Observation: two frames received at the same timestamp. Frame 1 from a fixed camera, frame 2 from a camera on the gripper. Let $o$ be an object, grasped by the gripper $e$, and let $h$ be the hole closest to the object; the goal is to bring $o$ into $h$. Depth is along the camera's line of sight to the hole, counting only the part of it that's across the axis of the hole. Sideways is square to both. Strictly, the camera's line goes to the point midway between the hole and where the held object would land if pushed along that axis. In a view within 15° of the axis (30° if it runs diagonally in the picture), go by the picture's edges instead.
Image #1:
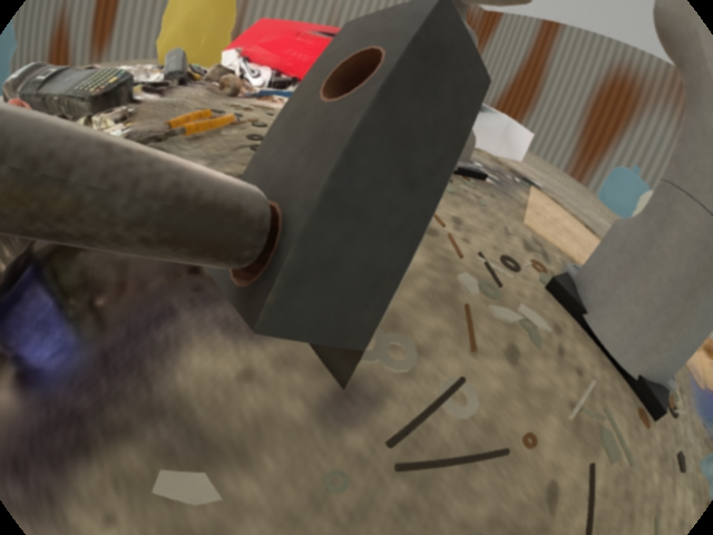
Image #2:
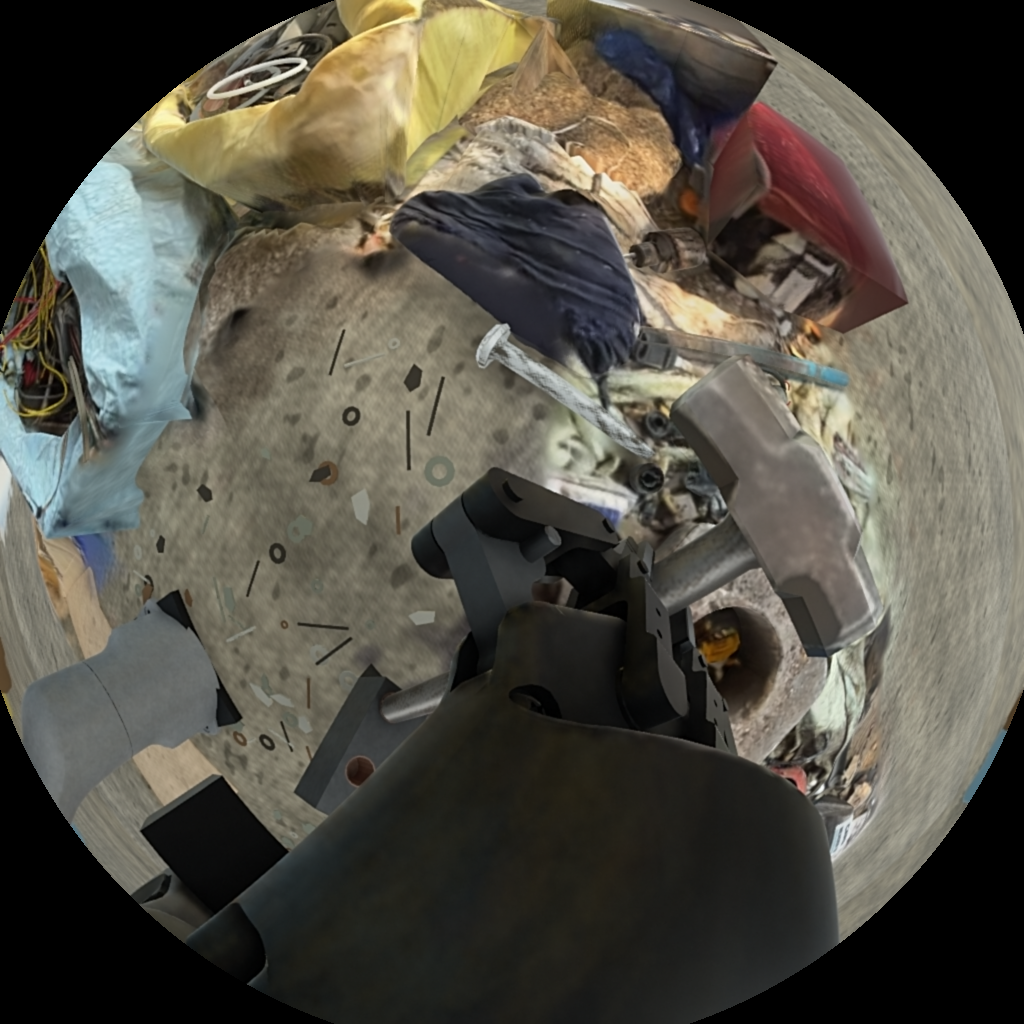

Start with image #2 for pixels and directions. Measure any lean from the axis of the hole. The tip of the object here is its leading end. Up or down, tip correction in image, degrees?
Up 11°

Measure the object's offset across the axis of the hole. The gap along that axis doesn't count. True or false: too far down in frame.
True

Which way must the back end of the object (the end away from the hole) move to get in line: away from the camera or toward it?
Away from the camera

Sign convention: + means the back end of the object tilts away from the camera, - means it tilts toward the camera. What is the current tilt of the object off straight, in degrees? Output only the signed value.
-5

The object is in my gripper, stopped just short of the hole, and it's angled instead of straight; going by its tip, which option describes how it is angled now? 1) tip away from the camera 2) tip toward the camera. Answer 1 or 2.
1

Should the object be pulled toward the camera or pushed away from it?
pushed

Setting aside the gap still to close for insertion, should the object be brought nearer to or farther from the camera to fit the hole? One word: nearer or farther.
farther

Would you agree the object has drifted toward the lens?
Yes
